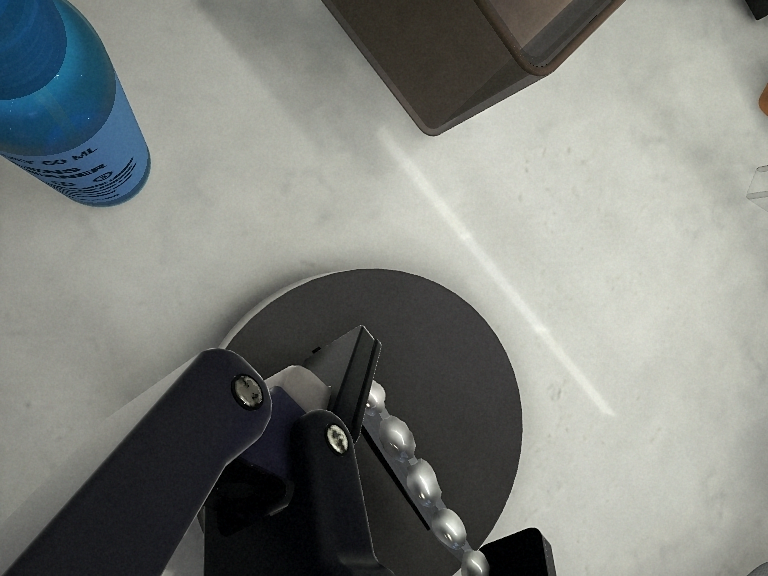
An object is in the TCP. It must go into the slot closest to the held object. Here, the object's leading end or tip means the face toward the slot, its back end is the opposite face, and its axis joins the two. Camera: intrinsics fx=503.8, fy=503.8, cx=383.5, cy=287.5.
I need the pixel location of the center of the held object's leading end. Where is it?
(382, 448)

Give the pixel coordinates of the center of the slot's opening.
(374, 442)

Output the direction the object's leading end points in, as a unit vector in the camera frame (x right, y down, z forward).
[-0.34, 0.03, 0.94]

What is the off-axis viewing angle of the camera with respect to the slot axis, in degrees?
25°

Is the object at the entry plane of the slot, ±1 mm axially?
No

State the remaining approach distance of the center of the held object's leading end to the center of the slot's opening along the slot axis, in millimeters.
7.9 mm

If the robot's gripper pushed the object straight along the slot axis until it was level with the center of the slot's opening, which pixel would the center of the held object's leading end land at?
(374, 441)

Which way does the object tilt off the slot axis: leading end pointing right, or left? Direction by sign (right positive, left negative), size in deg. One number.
-1

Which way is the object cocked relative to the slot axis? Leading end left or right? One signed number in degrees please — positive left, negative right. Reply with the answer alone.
1

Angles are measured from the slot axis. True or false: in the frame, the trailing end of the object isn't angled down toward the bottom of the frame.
True

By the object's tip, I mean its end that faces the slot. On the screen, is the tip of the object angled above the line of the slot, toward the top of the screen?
No
